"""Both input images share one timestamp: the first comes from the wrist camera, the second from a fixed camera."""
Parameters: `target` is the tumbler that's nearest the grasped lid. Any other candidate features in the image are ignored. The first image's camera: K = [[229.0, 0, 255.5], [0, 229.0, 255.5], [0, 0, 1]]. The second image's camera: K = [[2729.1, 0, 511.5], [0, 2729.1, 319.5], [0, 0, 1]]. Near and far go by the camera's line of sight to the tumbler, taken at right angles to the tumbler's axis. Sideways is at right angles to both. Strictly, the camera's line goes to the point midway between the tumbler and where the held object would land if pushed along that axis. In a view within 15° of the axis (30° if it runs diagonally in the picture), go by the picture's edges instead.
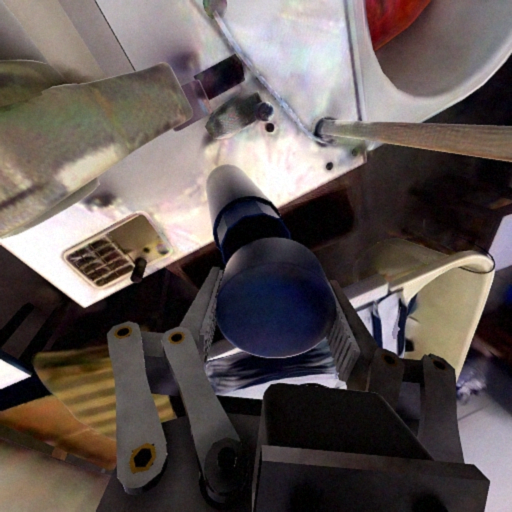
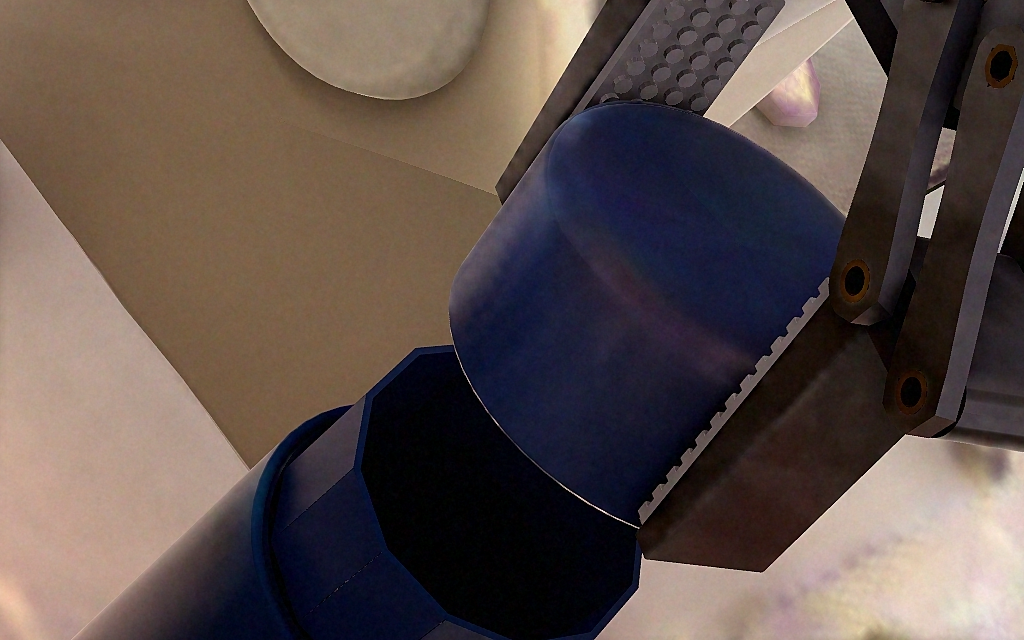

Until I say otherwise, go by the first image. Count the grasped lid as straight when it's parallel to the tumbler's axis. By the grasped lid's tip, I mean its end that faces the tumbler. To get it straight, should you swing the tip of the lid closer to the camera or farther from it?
closer
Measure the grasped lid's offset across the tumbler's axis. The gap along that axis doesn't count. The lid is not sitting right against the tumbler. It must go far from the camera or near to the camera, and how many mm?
Near to the camera, by 3 mm.
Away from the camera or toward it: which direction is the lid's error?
Away from the camera.
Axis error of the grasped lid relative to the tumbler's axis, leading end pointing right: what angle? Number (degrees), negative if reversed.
12
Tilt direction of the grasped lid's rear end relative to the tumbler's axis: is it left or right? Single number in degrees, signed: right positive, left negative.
-12
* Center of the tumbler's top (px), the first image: [256, 247]
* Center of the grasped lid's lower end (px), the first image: [273, 282]
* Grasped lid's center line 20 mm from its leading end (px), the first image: [274, 301]
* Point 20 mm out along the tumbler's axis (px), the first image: [263, 260]
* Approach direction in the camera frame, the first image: [-0.23, -0.51, 0.83]
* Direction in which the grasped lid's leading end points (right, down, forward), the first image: [0.03, -0.46, 0.89]
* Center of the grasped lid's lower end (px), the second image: [625, 386]
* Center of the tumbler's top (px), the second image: [504, 492]
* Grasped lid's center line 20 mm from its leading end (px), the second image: [690, 303]
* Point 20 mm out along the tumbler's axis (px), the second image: [565, 442]
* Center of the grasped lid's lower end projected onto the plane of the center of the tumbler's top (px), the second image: [489, 497]
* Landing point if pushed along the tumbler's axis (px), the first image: [257, 251]
